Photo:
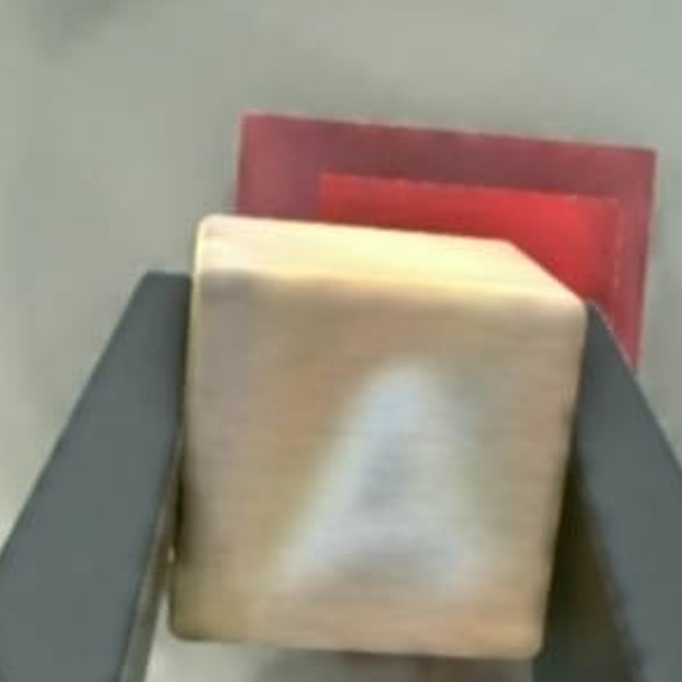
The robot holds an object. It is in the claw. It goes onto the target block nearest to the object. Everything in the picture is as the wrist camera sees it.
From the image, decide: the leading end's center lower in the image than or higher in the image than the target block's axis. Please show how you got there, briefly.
Leading end at (344, 380), target block at (460, 338)
Gap along the axis ≈ 6.2 mm
Pushed straight on, it lands at (344, 378)
Its miss has a component of 39.7 px toward the bottom of the picture
Scale that way ≈ 10.2 px/mm
Offset = 39.7 / 10.2 = 3.9 mm
Answer: lower
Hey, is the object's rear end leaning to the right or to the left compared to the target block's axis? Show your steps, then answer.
Leading end at (344, 380)
20 mm back along its center line: (364, 441)
If it were straight, that would be at (346, 390)
The difference has a component of 18.6 px to the right
At about 12.46 px/mm, that's 18.6 / 12.46 = 1.5 mm
Its rear end leans asin(1.5 / 20) = 4° that way, so its leading end points to the left
Answer: right
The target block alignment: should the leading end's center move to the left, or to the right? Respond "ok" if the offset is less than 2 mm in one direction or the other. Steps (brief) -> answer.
Leading end at (344, 380), target block at (460, 338)
Gap along the axis ≈ 6.2 mm
Pushed straight on, it lands at (344, 378)
Its miss has a component of 116.3 px to the left
Scale that way ≈ 10.19 px/mm
Offset = 116.3 / 10.19 = 11.4 mm
Answer: right
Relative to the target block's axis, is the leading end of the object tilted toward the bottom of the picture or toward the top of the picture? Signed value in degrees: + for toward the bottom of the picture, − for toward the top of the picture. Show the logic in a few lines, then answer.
Leading end at (344, 380)
20 mm back along its center line: (364, 441)
If it were straight, that would be at (346, 390)
The difference has a component of 51.6 px toward the bottom of the picture
At about 12.44 px/mm, that's 51.6 / 12.44 = 4.1 mm
Its rear end leans asin(4.1 / 20) = 12° that way, so its leading end points toward the top of the picture
Answer: -12
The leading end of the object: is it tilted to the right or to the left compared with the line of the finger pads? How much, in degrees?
0°
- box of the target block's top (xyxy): [294, 171, 625, 502]
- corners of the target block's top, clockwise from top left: (320, 171), (625, 198), (598, 502), (294, 478)
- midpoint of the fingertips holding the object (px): (342, 313)
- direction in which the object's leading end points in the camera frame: [-0.11, -0.24, 0.97]
